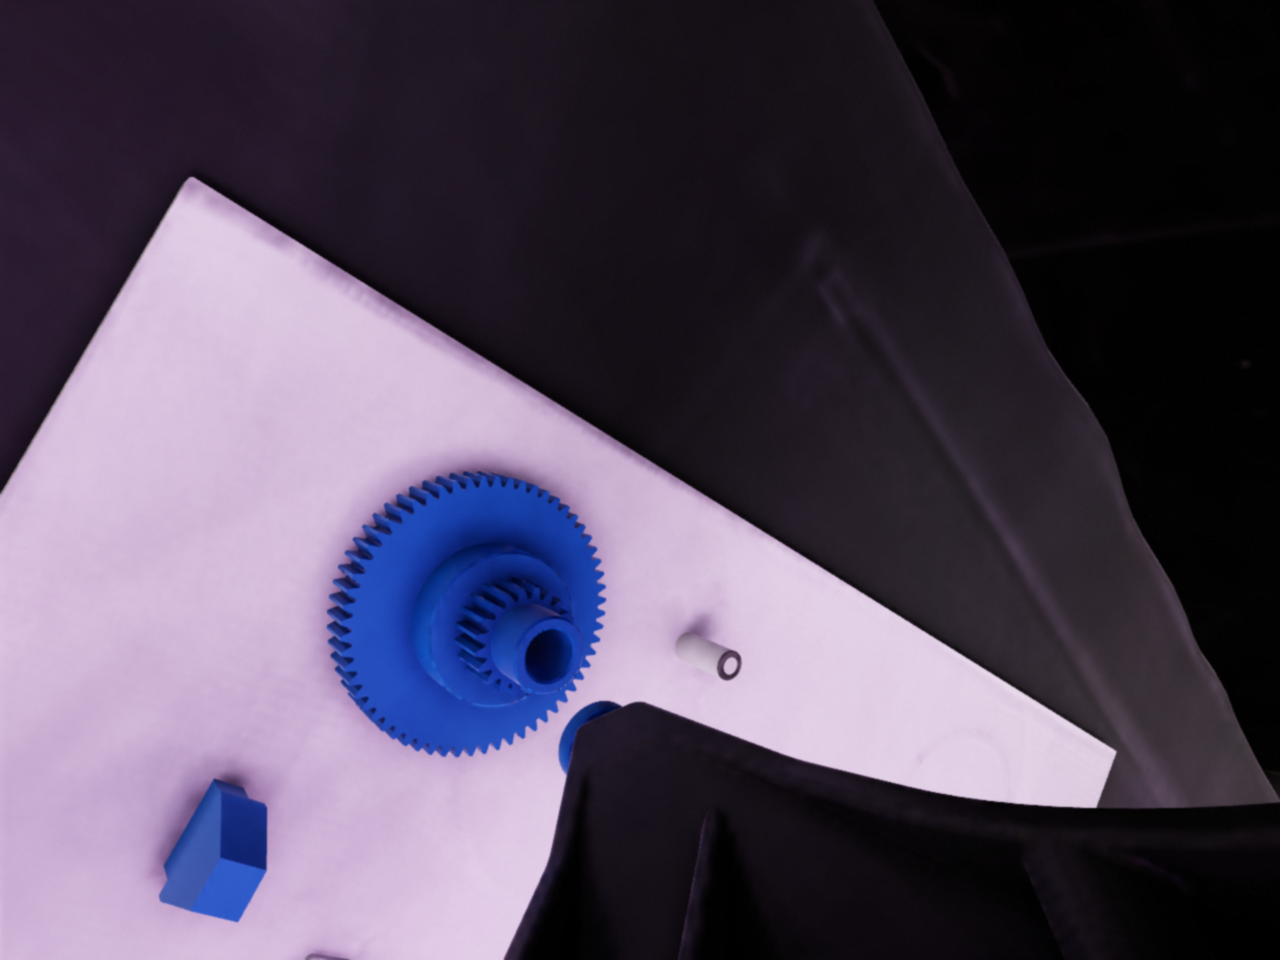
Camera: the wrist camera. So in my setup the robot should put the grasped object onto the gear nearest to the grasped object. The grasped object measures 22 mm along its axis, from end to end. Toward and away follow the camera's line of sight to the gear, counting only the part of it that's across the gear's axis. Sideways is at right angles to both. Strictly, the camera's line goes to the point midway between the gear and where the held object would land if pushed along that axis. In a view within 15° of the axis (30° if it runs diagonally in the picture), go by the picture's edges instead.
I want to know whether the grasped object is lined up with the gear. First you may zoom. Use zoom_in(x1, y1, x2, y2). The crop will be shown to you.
zoom_in(390, 570, 700, 880)
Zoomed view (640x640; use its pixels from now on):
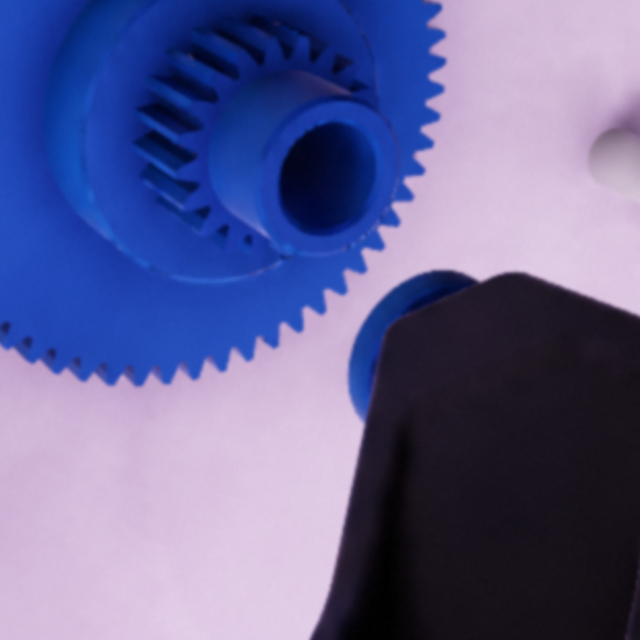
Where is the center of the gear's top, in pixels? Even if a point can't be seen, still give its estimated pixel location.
(331, 177)
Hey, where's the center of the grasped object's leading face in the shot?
(423, 354)
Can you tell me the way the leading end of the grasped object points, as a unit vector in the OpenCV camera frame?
[-0.54, -0.14, 0.83]
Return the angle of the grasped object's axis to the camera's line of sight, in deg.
39
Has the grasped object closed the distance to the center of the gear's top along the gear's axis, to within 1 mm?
no
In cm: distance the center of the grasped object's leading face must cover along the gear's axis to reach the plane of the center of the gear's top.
2.34 cm
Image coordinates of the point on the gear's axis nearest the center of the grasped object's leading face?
(465, 255)
